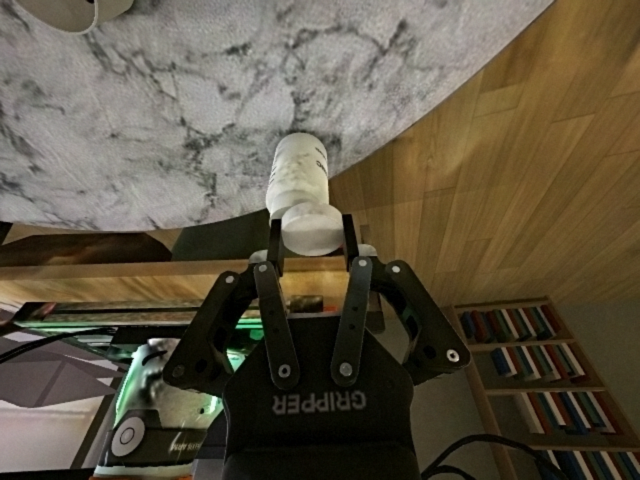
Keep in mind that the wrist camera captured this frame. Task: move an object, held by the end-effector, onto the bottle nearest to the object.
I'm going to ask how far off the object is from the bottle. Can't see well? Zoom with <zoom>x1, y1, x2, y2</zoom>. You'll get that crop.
<zoom>240, 120, 410, 290</zoom>
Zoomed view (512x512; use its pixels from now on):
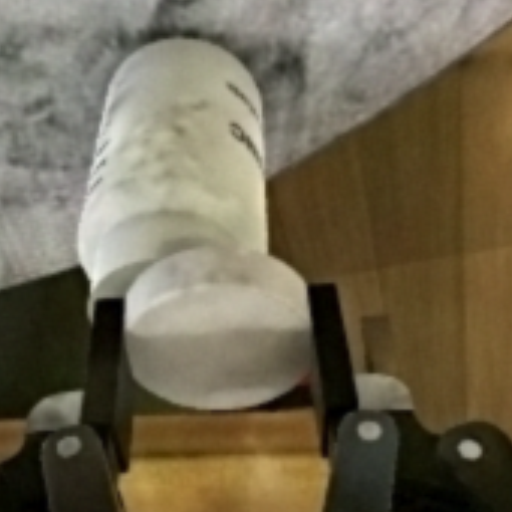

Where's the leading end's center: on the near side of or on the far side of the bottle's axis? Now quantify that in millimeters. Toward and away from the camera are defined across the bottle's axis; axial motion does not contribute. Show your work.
Leading end at (219, 315), bottle at (168, 317)
Gap along the axis ≈ 2.9 mm
Pushed straight on, it lands at (219, 307)
Its miss has a component of 12.8 px to the near side
Scale that way ≈ 2.65 px/mm
Offset = 12.8 / 2.65 = 4.8 mm
Final answer: Near side, 4.8 mm

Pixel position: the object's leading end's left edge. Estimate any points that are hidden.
(124, 312)

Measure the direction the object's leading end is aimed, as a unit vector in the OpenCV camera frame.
[-0.03, -0.78, 0.62]

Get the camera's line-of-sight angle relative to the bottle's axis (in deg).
48°

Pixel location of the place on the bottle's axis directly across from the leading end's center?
(167, 325)
